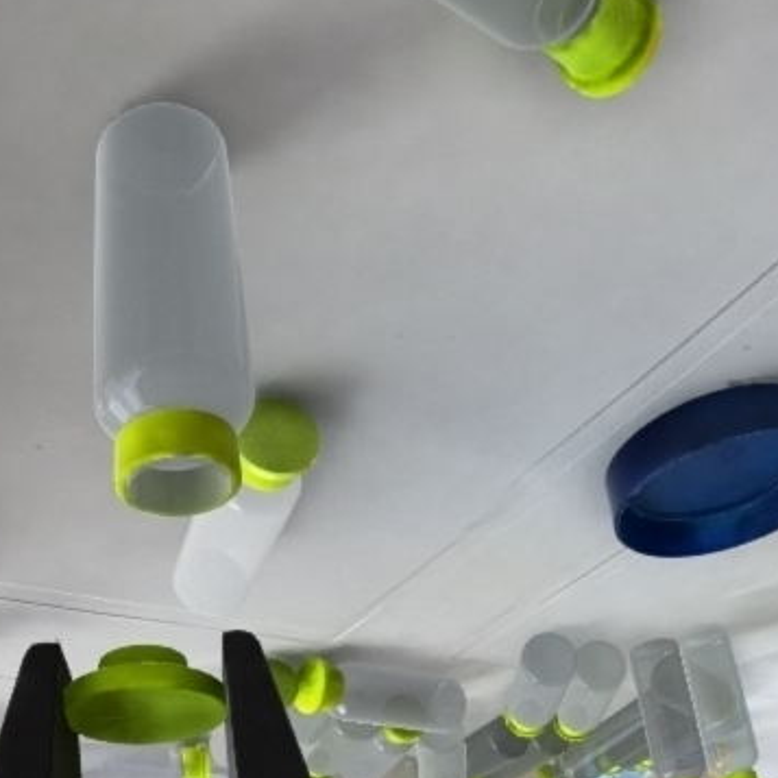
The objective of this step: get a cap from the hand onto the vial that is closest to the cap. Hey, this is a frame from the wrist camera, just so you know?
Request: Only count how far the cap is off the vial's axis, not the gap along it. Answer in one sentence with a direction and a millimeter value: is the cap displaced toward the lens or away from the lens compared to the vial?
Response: It is displaced 5 mm away from the lens.

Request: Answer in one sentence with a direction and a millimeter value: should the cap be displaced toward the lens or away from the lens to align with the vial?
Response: It should be displaced 5 mm toward the lens.
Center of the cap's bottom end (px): [142, 661]
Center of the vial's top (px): [179, 487]
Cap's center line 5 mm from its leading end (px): [144, 705]

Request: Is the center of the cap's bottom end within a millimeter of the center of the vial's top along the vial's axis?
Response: No
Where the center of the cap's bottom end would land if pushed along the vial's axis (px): [137, 511]
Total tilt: 2°
